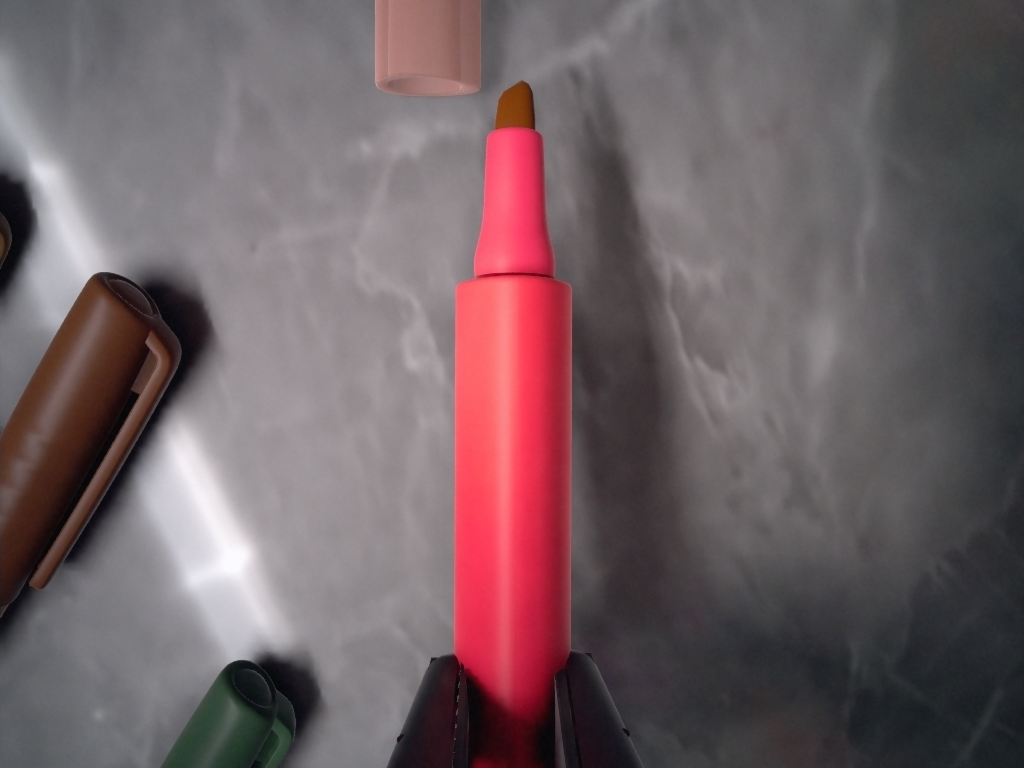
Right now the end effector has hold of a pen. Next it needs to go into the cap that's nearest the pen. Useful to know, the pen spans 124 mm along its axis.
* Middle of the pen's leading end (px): (518, 80)
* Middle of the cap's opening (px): (424, 86)
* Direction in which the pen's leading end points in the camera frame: [0.00, -1.00, -0.01]
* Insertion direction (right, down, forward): [0.02, -0.98, -0.18]
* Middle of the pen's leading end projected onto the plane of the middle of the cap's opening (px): (519, 66)

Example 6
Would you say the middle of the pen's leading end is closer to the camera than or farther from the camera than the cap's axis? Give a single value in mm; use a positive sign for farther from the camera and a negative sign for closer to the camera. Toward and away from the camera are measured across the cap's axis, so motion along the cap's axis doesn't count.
-14.3

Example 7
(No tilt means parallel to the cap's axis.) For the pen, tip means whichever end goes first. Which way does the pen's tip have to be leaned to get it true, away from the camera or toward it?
Toward

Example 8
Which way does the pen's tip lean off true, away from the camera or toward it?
Away

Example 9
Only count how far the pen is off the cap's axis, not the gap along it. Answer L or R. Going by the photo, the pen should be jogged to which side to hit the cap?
L
